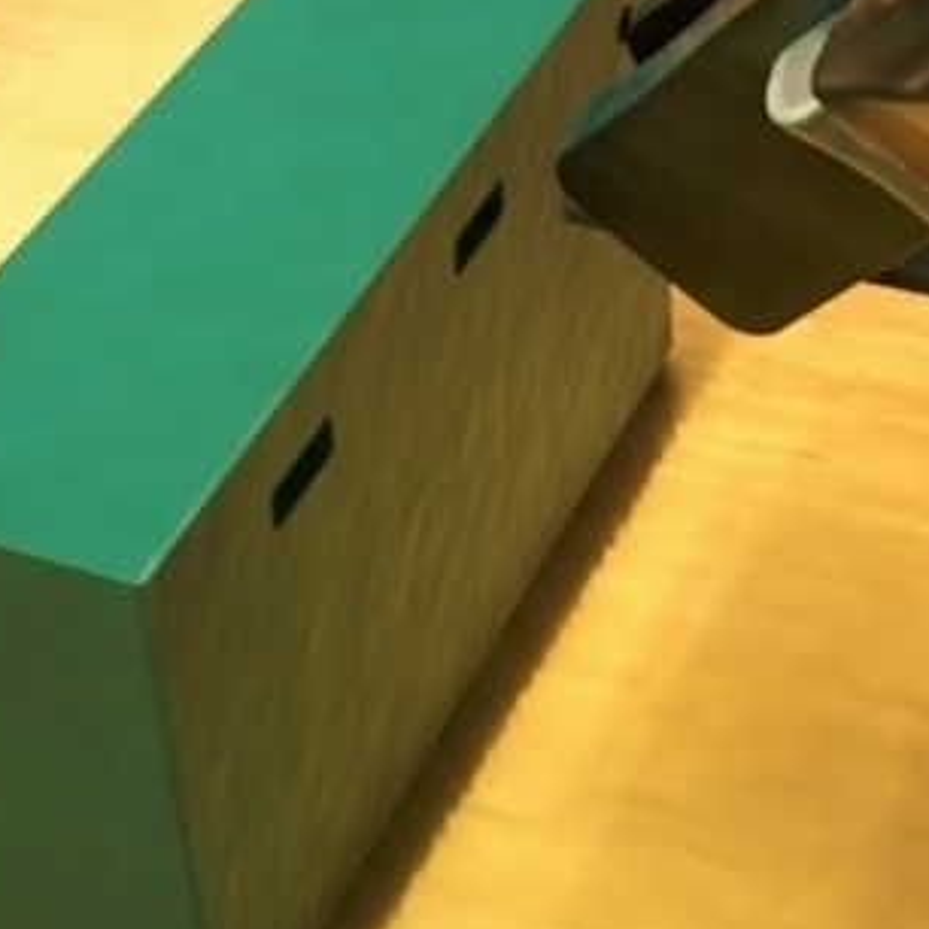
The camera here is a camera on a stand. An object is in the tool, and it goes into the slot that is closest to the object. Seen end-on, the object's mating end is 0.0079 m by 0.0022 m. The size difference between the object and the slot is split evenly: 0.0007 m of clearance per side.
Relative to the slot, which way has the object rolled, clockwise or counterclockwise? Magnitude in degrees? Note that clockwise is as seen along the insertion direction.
clockwise, 5°
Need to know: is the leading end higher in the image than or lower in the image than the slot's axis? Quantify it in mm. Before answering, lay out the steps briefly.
Leading end at (580, 187), slot at (479, 226)
Gap along the axis ≈ 7.1 mm
Pushed straight in, it lands at (496, 169)
Its miss has a component of 59.8 px up in the image
Scale that way ≈ 12.83 px/mm
Offset = 59.8 / 12.83 = 4.7 mm
Final answer: higher, 4.7 mm
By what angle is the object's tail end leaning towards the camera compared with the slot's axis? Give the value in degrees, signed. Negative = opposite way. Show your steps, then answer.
If it were straight, the object would be seen about 71° from end-on
It's seen about 70° from end-on
Its tail end leans 71 - 70 = 1° towards the camera, so its leading end points away from the camera
Final answer: 1
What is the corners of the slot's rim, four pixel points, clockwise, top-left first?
(502, 173), (505, 211), (455, 280), (452, 242)
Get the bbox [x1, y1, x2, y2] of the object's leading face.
[559, 154, 600, 221]
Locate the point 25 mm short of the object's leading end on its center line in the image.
(891, 250)
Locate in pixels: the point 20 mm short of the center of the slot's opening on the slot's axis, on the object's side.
(721, 281)
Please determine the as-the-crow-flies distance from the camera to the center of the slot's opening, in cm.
21.8 cm
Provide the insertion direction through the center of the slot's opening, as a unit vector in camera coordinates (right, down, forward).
[-0.91, -0.21, 0.35]
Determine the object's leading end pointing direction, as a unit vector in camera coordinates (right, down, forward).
[-0.91, -0.20, 0.37]
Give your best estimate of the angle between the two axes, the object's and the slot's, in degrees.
2°
